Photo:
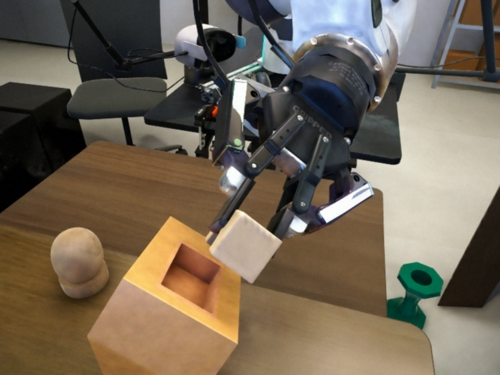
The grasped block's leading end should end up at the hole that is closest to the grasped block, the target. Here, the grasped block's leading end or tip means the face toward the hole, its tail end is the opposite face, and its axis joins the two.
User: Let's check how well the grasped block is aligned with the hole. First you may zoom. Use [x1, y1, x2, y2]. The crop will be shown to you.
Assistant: [140, 175, 340, 375]
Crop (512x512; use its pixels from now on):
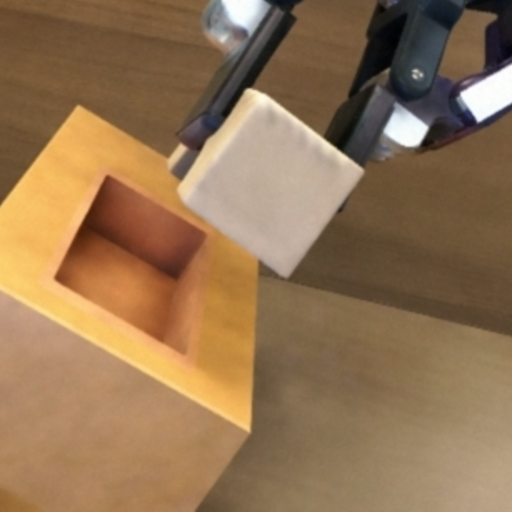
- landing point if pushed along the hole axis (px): (172, 283)
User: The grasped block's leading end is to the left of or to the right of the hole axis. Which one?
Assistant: right
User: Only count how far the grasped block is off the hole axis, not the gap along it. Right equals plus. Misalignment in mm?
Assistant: 11 mm
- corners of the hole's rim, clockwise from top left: (107, 173), (208, 233), (186, 356), (52, 279)
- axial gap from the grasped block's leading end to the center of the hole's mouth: 22 mm
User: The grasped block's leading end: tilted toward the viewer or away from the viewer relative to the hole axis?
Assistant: toward
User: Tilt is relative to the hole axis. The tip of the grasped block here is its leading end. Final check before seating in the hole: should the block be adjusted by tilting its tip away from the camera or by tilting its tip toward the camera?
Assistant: It should be adjusted by tilting its tip 16.1° away from the camera.
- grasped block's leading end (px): (218, 215)
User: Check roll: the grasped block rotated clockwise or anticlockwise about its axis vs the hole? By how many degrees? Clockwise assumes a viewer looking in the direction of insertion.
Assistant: anticlockwise, 1.4°
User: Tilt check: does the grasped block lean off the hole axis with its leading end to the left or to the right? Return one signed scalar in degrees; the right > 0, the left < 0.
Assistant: -3.3
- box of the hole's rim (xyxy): [52, 173, 208, 356]
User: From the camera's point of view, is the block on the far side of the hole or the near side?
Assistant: The near side
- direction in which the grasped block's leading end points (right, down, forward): [-0.60, 0.79, -0.11]
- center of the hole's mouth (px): (141, 253)
